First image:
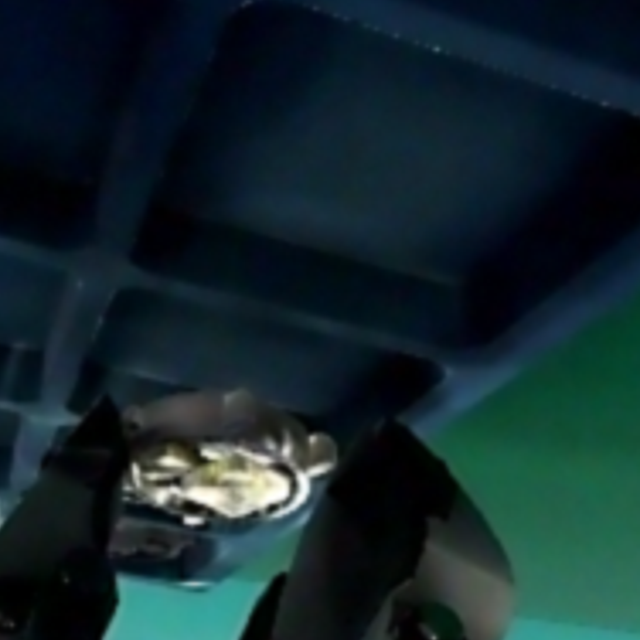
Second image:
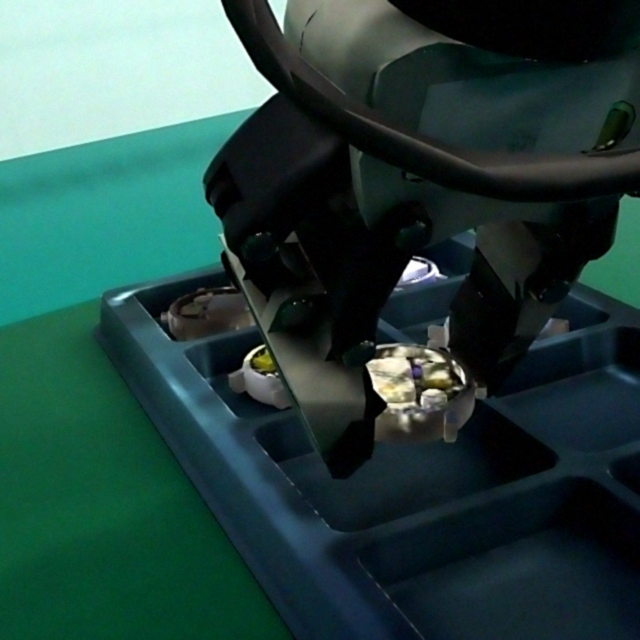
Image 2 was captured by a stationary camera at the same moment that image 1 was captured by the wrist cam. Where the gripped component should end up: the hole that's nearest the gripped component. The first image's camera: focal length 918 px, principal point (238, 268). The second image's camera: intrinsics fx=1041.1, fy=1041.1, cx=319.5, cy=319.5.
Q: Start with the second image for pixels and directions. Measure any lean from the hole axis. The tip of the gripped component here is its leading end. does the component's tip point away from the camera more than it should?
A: yes

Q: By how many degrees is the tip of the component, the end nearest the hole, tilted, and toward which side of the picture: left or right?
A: 4° to the left

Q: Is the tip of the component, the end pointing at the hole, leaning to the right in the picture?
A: No

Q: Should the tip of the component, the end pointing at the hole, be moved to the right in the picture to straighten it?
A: Yes

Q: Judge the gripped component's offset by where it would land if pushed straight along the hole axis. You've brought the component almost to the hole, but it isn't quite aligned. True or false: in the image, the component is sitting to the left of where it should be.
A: False

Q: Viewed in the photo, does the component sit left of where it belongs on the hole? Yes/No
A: No

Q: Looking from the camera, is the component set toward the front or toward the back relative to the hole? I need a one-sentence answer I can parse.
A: It is set toward the back.
